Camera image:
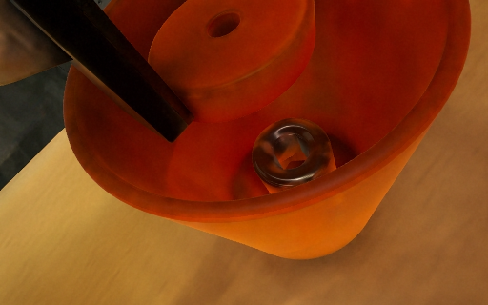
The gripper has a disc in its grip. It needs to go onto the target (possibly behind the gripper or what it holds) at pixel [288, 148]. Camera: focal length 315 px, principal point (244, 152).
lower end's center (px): (235, 58)
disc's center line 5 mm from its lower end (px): (227, 41)
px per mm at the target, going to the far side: 2.5
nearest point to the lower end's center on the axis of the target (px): (253, 57)
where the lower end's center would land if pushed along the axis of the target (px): (275, 147)
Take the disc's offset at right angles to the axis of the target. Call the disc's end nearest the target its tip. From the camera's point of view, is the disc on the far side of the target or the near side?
The far side
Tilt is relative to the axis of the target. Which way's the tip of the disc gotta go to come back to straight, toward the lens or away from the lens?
Away
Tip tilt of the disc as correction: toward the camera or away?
As correction, the tip should be tilted 2° away from the camera.
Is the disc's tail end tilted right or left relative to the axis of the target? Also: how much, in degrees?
left, 2°
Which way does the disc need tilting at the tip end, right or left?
Left
